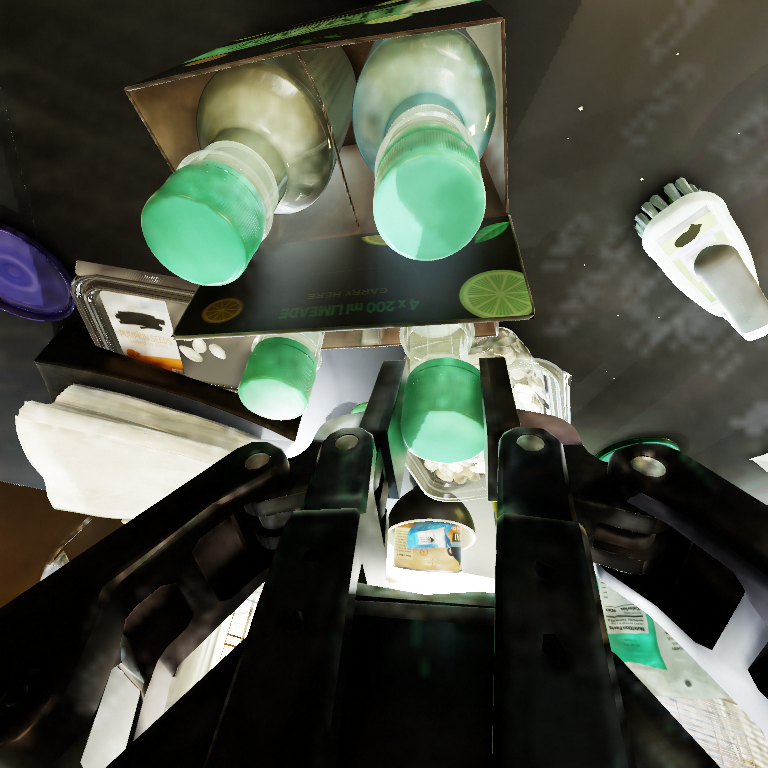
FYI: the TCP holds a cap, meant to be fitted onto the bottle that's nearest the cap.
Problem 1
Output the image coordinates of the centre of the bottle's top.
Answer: (439, 375)
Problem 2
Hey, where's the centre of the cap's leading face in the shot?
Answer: (445, 388)
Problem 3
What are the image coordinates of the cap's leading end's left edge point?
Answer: (406, 388)
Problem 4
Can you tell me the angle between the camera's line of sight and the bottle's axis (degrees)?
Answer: 47 deg
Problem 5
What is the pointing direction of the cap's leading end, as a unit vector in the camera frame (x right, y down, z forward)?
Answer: [0.15, -0.68, 0.71]
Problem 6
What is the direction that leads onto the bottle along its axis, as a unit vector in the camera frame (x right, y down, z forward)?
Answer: [0.05, -0.74, 0.67]
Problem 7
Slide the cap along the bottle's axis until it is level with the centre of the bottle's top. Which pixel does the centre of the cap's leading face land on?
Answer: (444, 369)
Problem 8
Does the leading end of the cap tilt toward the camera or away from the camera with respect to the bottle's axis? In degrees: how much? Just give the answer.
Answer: Away, 5 deg
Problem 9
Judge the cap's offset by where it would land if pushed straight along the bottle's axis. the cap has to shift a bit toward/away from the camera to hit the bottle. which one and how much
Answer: away, 2.5 mm
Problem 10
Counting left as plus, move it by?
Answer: 1.8 mm
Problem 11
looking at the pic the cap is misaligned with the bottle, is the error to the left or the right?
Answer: to the right
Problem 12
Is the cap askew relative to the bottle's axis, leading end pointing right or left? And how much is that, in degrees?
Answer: Right, 5 deg
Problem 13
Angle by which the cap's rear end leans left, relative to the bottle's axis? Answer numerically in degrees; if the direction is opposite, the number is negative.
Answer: 5
